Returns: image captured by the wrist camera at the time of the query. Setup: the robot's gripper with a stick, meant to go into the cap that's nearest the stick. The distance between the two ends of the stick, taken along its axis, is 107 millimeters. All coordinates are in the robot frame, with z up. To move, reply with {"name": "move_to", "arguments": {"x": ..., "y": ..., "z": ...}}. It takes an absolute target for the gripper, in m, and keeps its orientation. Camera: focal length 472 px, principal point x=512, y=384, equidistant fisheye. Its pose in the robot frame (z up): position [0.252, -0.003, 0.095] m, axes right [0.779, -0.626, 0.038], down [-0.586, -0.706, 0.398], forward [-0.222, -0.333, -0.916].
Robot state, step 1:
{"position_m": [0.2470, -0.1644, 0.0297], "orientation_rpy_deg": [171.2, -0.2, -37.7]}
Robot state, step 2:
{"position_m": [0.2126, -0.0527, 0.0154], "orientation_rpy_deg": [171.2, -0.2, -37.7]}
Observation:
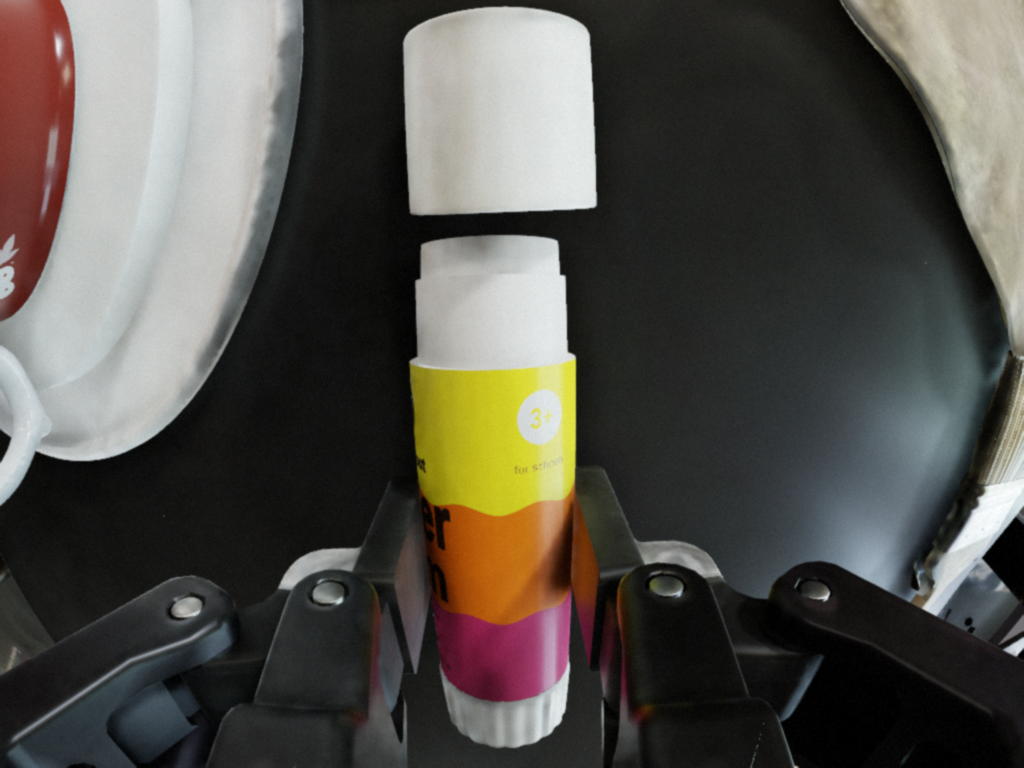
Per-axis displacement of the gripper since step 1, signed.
[-0.0344, 0.1117, -0.0143]
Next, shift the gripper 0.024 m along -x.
{"name": "move_to", "arguments": {"x": 0.1886, "y": -0.0527, "z": 0.0154}}
